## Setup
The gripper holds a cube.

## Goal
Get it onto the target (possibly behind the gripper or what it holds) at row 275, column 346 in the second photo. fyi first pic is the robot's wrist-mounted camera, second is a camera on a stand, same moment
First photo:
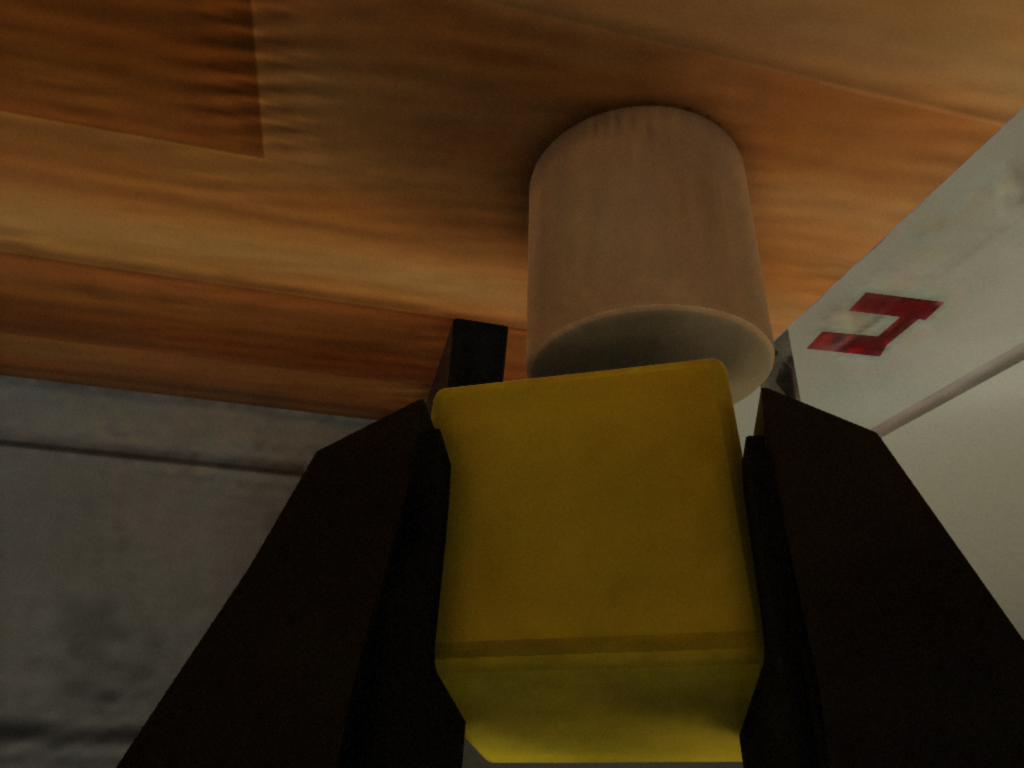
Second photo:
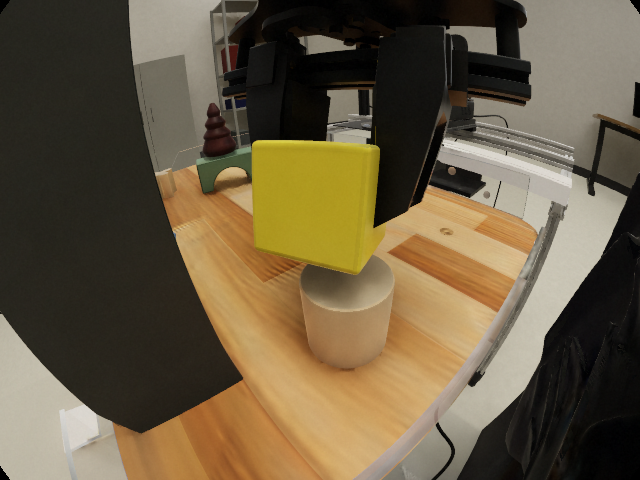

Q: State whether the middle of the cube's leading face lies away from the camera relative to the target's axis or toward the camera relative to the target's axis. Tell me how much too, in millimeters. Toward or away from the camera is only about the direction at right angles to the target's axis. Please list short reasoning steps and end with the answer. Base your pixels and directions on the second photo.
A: The second photo: leading end at (325, 244), target at (346, 275)
The first photo: leading end at (593, 453), target at (647, 377)
Let g be the gap along the axis, d the offset away from the second photo's camera, and s the offset to the right in the second photo
s ≈ -5.9 mm
In the second photo it looks 9.0 mm out along the axis: 0.77 g + 0.63 d + 0.03 s = 9.0
In the first photo it looks 8.2 mm out along the axis: 0.88 g - 0.43 d - 0.2 s = 8.2
Solving: g = 9.5 mm, d = 3.0 mm
Final answer: away, 3.0 mm

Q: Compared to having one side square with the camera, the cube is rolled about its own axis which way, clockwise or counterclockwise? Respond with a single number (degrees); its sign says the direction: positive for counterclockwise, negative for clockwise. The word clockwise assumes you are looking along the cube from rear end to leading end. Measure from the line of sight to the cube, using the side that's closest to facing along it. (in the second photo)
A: -22

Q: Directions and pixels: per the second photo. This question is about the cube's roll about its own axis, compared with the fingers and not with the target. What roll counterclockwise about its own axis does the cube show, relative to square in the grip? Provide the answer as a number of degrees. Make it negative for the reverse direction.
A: 5

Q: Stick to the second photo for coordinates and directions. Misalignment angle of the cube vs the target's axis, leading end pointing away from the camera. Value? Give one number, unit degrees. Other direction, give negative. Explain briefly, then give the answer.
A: Leading end at (325, 244)
20 mm back along its center line: (328, 174)
If it were straight, that would be at (320, 177)
The difference has a component of 4.5 px away from the camera
At about 1.2 px/mm, that's 4.5 / 1.2 = 3.8 mm
Its rear end leans asin(3.8 / 20) = 11° that way, so its leading end points toward the camera
Final answer: -11

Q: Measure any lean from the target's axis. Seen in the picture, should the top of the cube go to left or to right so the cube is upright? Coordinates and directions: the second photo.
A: left

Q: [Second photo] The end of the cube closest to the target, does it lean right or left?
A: It leans left.
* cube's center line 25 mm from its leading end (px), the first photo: (599, 678)
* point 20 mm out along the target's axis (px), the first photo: (659, 543)
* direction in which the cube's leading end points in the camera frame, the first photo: [0.05, -0.76, 0.65]
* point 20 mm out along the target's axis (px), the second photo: (345, 214)
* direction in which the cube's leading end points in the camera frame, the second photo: [-0.04, 0.93, 0.36]
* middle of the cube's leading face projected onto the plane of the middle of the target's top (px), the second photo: (326, 270)
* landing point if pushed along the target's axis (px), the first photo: (591, 380)

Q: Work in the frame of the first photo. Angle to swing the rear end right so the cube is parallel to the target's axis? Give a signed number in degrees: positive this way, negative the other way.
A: 0

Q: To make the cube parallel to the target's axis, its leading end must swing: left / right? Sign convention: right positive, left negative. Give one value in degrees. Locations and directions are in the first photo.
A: 0

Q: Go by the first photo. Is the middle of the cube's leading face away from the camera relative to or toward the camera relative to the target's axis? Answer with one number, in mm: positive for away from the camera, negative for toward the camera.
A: 0.2
